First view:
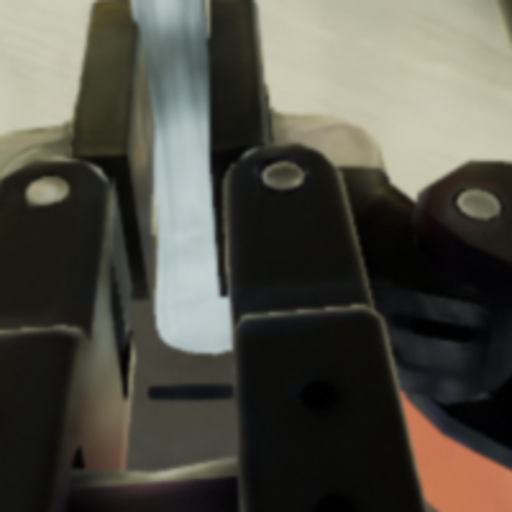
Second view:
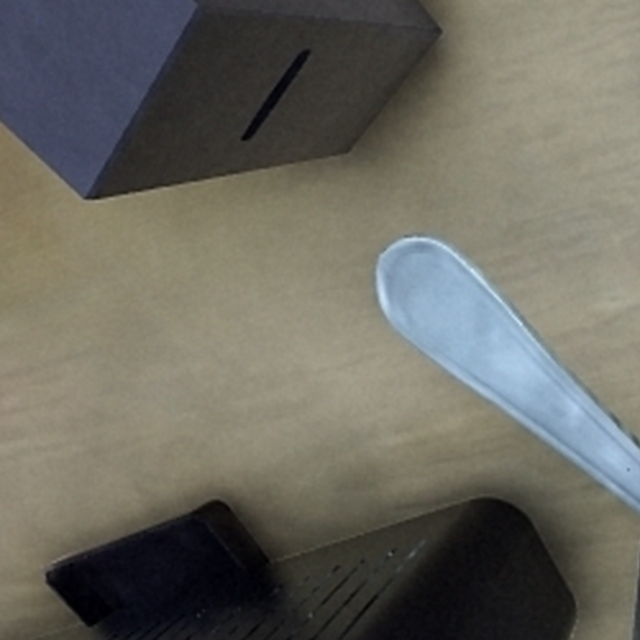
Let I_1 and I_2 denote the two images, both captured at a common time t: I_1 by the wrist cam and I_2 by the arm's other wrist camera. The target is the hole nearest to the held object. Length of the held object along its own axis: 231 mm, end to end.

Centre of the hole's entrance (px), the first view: [195, 392]
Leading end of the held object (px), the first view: [214, 348]
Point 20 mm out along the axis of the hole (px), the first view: [203, 342]
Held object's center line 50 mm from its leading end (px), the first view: [196, 199]
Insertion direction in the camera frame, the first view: [-0.14, 0.74, 0.66]
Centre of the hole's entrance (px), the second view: [274, 96]
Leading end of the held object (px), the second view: [383, 253]
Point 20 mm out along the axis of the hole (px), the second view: [365, 195]
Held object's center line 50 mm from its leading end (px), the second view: [597, 443]
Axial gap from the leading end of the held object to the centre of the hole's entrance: 3.01 cm
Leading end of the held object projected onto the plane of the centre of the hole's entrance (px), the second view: [242, 102]
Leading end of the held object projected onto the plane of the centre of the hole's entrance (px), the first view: [201, 424]

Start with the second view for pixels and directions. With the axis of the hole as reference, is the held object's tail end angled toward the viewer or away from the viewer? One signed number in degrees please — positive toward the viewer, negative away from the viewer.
8.1

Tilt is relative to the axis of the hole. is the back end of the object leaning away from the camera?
no

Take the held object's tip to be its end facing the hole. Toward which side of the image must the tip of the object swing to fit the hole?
Right

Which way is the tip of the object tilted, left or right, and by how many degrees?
Left, 5.9 degrees

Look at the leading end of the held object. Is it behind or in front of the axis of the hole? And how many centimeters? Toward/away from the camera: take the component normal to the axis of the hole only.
In front, 0.63 cm

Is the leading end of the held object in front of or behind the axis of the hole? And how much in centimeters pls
In front, 0.63 cm

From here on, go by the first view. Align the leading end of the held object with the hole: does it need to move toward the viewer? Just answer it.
No

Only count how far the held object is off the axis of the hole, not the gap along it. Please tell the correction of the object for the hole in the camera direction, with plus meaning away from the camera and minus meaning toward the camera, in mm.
+7.5 mm
